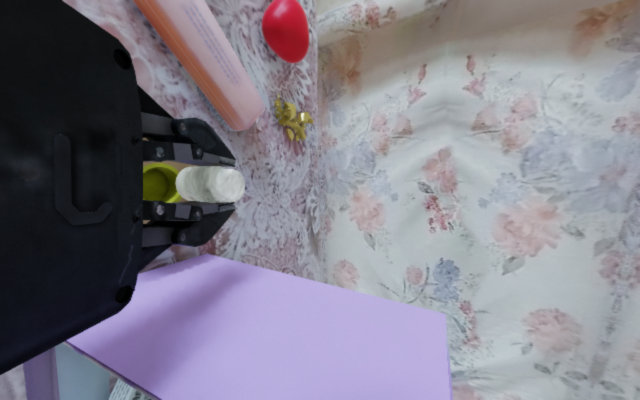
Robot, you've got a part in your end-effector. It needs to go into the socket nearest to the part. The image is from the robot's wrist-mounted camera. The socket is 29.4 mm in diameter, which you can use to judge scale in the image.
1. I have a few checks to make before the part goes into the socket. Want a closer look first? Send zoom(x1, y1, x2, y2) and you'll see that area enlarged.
zoom(90, 110, 250, 270)
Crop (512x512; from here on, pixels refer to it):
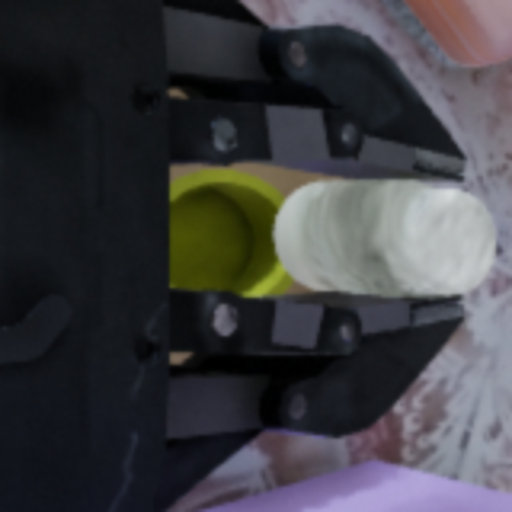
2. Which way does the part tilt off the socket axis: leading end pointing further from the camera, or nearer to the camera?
Nearer
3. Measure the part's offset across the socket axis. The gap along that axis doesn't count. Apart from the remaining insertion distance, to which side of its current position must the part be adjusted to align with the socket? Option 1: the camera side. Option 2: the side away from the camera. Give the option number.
1
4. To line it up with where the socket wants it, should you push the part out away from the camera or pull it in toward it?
Pull in
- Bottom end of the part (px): (327, 236)
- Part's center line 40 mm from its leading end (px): (445, 241)
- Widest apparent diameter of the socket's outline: 138 px
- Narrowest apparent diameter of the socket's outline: 122 px
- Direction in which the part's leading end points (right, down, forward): [-0.88, -0.06, 0.47]
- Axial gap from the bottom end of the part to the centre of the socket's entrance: 25 mm
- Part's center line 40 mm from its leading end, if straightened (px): (440, 244)
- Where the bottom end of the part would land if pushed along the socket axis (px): (269, 232)
